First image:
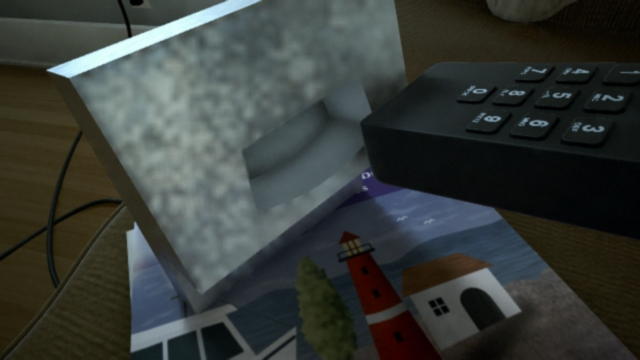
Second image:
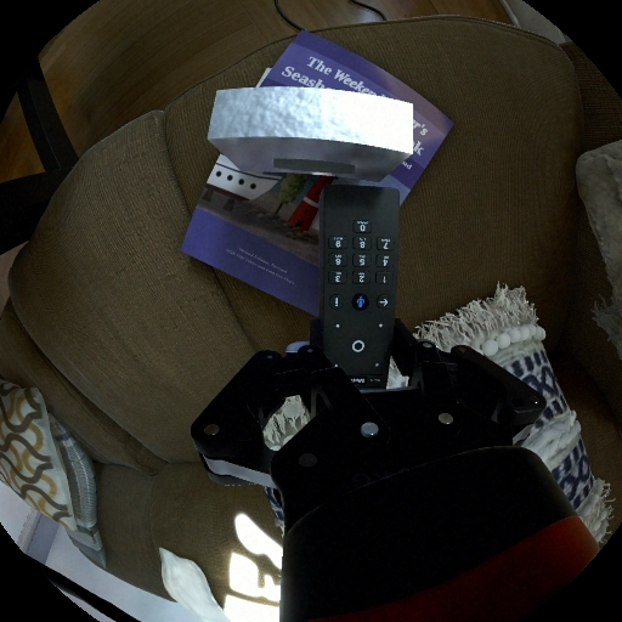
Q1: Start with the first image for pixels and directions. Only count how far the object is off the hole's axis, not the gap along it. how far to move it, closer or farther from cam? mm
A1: closer, 25.5 mm

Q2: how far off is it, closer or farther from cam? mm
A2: farther, 25.5 mm

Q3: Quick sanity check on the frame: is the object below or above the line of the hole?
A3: Above

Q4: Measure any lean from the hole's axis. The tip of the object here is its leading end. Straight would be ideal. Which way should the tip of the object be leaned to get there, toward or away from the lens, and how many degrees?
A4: Away from the lens, 4°

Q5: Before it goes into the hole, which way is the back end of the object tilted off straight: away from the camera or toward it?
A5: The back end is tilted 4° away from the camera.

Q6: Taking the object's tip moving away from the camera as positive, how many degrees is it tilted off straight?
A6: -4°

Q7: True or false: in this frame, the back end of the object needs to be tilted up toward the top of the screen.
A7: False
